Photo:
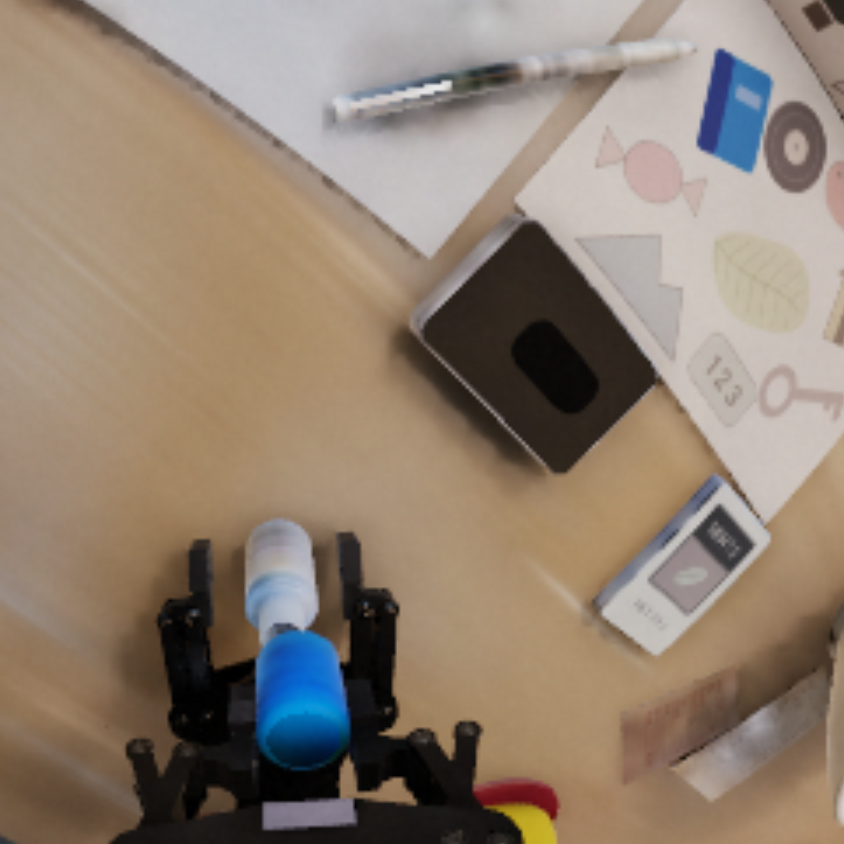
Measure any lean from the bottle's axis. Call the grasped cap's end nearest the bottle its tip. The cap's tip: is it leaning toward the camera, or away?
away
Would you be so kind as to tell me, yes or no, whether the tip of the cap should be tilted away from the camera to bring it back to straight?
No
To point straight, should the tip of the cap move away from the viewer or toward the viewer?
toward
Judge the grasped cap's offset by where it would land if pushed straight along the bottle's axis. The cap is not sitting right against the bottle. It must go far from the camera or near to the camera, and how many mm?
Far from the camera, by 4.4 mm.
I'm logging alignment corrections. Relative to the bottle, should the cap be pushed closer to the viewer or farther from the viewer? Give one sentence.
It should be pushed farther from the viewer.
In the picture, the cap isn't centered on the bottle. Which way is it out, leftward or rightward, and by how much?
Rightward, 4.4 mm
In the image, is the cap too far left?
No
